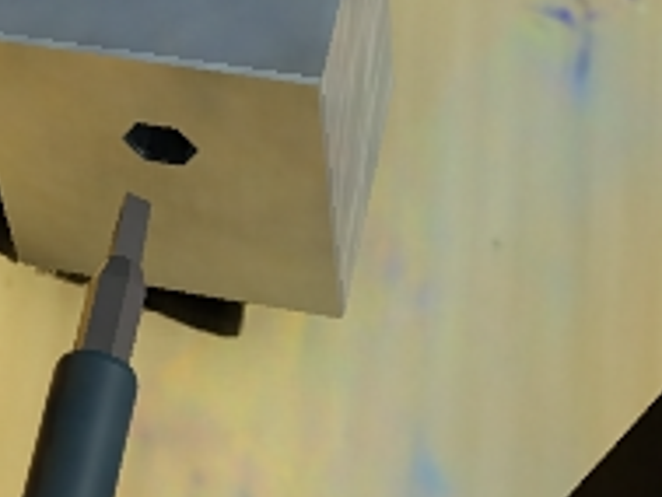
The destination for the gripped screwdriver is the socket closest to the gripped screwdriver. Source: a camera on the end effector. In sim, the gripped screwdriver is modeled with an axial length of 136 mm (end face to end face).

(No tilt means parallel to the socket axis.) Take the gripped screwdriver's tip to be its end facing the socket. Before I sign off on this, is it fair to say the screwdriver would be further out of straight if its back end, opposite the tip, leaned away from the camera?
No
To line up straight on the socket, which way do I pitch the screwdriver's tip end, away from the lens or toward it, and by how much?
Toward the lens, 5°
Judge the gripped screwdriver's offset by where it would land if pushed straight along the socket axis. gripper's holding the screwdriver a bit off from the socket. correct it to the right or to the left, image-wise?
to the right
